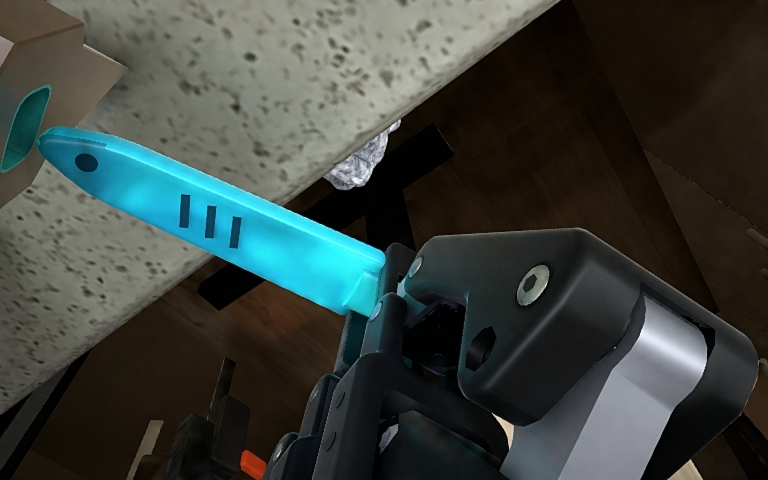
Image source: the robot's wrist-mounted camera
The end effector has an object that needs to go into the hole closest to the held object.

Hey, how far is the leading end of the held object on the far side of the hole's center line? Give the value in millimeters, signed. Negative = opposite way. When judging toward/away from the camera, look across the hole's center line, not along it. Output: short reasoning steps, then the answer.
Leading end at (41, 136), hole at (25, 129)
Gap along the axis ≈ 2.8 mm
Pushed straight in, it lands at (28, 130)
Its miss has a component of 3.1 px farther from the camera
Scale that way ≈ 1.55 px/mm
Offset = 3.1 / 1.55 = 2.0 mm
Answer: 2.0
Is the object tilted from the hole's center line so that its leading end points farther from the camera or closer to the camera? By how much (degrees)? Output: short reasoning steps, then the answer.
If it were straight, the object would be seen about 74° from end-on
It's seen about 76° from end-on
Its rear end leans 76 - 74 = 2° farther from the camera, so its leading end points closer to the camera
Answer: Closer, 2°
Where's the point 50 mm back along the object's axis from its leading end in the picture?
(235, 226)
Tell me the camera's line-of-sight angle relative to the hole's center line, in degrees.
73°
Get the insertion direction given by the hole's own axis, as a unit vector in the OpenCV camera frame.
[-0.83, -0.44, -0.33]
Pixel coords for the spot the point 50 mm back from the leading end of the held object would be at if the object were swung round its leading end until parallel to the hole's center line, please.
(234, 229)
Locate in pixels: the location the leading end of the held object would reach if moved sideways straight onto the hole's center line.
(38, 135)
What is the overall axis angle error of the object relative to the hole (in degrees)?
2°
